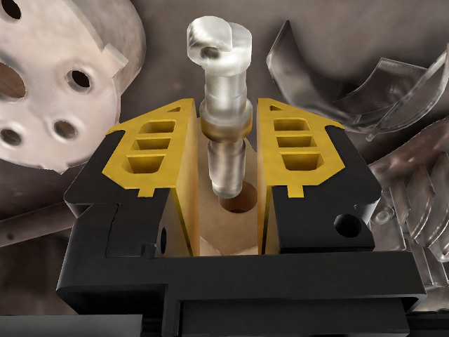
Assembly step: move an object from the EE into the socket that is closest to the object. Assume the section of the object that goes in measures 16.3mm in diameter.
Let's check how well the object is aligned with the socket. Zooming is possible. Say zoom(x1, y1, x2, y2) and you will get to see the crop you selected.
zoom(140, 110, 290, 260)
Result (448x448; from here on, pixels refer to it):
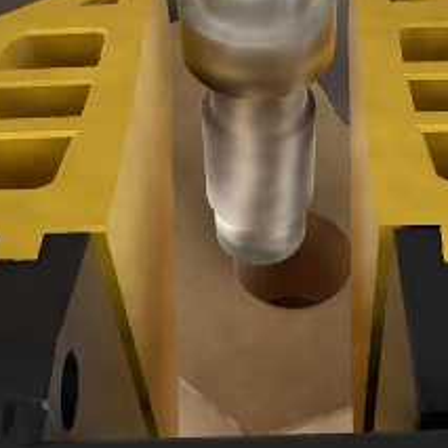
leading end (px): (260, 231)
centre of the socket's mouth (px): (292, 257)
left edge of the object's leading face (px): (216, 231)
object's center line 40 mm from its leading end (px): (258, 49)
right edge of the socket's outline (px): (353, 257)
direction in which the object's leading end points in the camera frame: [0.01, 0.64, 0.77]
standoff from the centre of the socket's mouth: 3.0 mm
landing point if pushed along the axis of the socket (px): (260, 242)
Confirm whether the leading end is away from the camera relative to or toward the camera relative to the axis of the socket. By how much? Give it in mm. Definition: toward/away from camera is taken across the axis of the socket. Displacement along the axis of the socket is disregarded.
away, 3.0 mm
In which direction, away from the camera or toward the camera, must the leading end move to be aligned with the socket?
toward
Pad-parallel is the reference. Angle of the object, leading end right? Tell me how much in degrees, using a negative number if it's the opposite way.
-2
